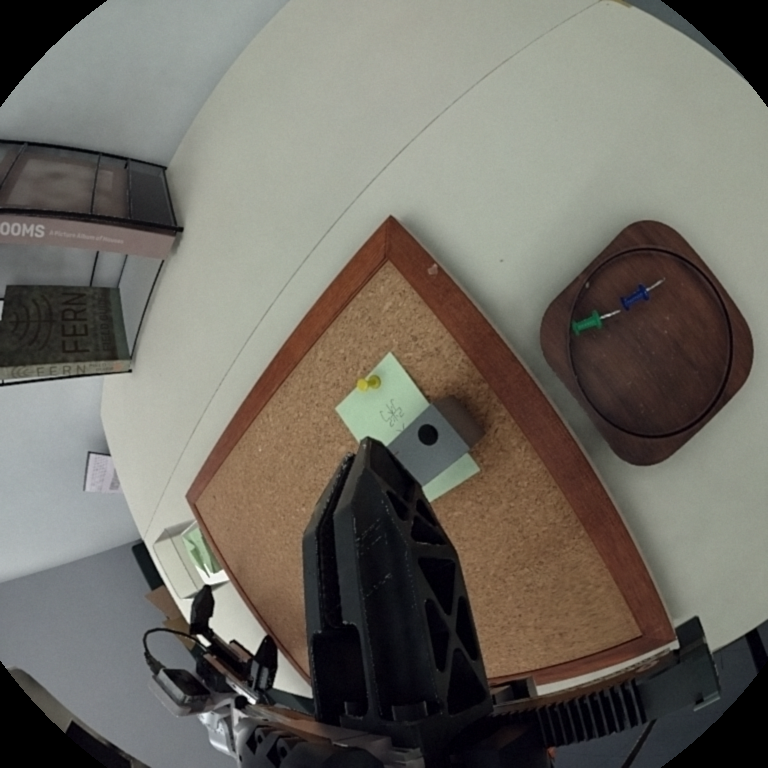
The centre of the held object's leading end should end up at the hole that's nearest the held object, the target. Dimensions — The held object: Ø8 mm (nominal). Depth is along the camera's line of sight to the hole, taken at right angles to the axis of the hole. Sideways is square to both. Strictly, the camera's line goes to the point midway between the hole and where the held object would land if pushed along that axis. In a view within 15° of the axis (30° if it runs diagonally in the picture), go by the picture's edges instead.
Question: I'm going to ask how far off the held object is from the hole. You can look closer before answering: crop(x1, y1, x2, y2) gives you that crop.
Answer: crop(380, 380, 480, 480)
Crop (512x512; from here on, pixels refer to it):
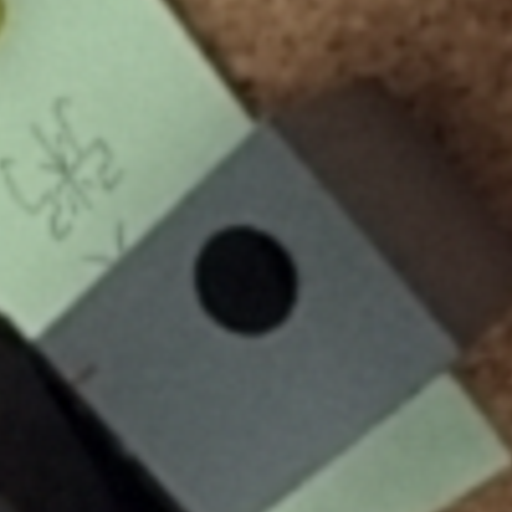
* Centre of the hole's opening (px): [245, 281]
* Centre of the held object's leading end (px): [98, 366]
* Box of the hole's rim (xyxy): [192, 224, 299, 336]
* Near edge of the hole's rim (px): [290, 254]
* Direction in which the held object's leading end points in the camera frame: [0.52, -0.12, 0.84]
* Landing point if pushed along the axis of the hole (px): [266, 269]

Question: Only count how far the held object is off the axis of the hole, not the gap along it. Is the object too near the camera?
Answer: Yes
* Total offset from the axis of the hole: 2.2 mm
